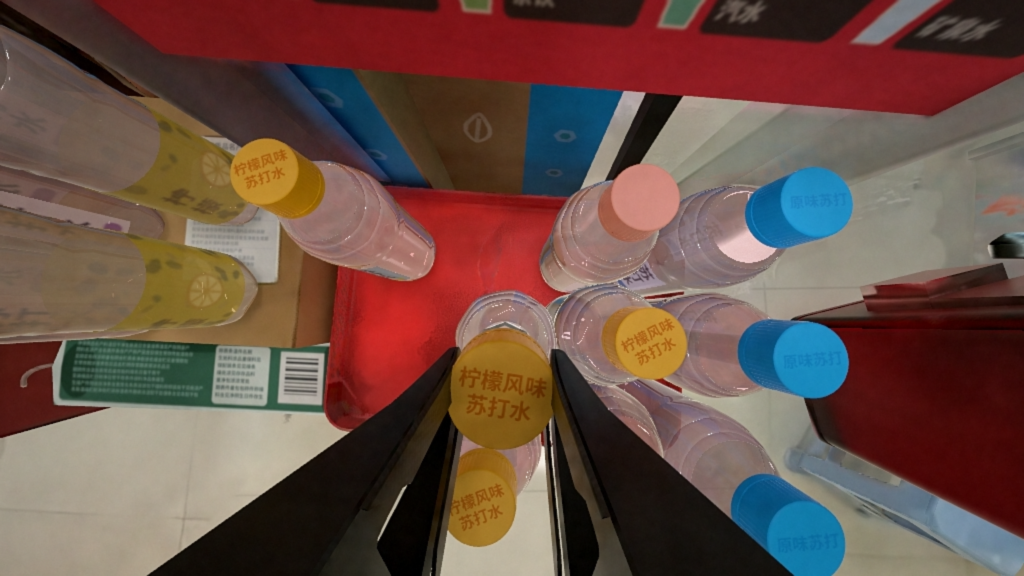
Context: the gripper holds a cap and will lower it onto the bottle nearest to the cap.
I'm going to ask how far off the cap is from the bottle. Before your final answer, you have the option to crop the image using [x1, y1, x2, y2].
[420, 290, 570, 440]
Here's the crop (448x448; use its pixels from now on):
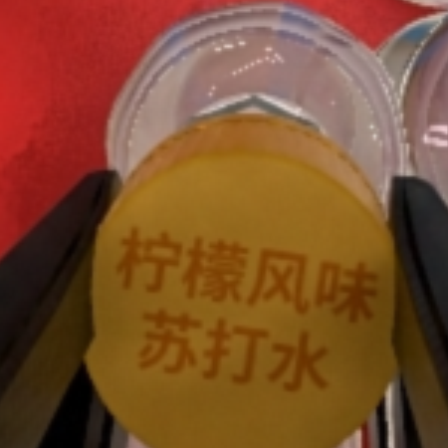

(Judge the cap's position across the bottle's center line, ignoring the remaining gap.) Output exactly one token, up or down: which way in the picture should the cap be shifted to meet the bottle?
up

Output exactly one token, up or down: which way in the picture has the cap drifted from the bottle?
down

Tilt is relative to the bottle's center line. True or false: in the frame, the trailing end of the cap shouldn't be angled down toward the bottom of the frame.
True

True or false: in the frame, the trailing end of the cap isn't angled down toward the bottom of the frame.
False

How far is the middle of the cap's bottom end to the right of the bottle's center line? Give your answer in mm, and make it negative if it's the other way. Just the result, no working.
0

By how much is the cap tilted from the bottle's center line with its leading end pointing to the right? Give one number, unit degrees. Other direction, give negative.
0

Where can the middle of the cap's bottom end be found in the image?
(247, 255)

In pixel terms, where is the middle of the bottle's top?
(251, 188)

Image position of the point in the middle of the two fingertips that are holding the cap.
(249, 224)

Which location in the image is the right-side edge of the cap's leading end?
(391, 255)

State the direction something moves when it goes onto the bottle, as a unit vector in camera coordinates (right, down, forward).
[0.00, 0.08, 1.00]

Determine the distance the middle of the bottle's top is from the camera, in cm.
13.5 cm

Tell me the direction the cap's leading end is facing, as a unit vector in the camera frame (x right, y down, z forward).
[0.00, -0.01, 1.00]

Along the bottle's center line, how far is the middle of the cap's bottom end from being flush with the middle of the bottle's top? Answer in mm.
Hard to tell from nearly end-on: about 24 to 39 mm. A look from the side would settle it.

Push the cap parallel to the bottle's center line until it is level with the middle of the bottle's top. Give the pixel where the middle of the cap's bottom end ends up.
(253, 214)

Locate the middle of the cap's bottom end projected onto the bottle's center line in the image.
(244, 222)
